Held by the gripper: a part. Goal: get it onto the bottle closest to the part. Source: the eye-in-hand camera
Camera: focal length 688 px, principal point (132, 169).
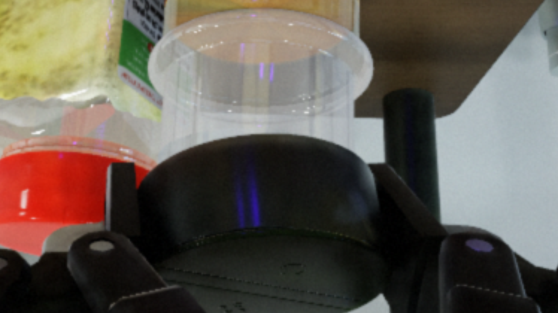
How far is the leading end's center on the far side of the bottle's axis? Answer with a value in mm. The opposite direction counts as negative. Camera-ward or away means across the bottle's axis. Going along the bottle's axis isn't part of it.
0.3
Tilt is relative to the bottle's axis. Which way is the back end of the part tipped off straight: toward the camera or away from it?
The back end is tipped toward the camera.
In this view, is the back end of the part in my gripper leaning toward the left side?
No
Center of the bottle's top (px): (257, 86)
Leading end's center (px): (251, 198)
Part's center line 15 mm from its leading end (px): (257, 257)
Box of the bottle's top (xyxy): [153, 32, 367, 127]
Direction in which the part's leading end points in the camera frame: [0.00, -0.85, 0.52]
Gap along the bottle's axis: 29.0 mm
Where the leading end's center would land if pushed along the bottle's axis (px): (255, 87)
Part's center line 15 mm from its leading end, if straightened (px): (249, 262)
